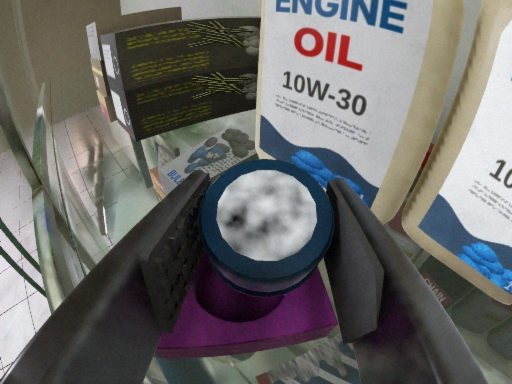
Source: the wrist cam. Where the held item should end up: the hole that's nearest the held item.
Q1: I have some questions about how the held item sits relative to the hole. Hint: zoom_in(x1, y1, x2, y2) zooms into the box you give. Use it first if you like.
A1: zoom_in(140, 80, 400, 340)
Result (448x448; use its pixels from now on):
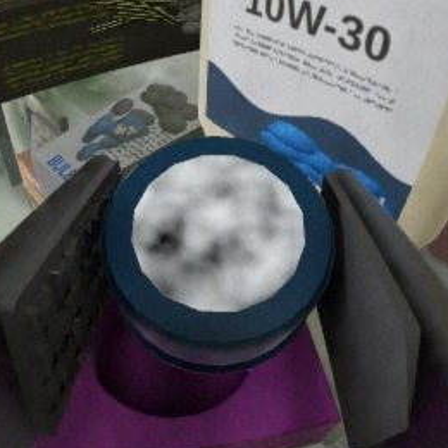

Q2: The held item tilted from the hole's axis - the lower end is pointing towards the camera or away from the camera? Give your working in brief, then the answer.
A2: If it were straight, the held item would be seen about 37° from end-on
It's seen about 19° from end-on
Its tail end leans 37 - 19 = 18° towards the camera, so its lower end points away from the camera
=> away

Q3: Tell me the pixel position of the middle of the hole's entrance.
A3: (170, 336)

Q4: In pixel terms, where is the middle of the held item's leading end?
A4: (215, 277)

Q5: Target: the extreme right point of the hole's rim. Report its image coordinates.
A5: (256, 337)

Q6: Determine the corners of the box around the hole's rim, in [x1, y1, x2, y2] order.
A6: [85, 269, 256, 418]

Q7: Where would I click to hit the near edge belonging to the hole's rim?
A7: (167, 417)

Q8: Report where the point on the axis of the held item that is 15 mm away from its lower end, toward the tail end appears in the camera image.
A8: (217, 250)

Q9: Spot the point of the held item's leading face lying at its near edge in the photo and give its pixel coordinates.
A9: (216, 375)

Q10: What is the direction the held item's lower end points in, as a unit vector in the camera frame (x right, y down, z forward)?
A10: [0.01, 0.50, 0.87]

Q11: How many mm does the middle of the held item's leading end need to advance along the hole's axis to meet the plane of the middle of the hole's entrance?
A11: 24.5 mm

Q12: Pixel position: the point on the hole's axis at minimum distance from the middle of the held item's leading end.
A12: (167, 280)

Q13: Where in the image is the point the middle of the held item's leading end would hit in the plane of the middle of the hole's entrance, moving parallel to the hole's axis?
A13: (209, 333)
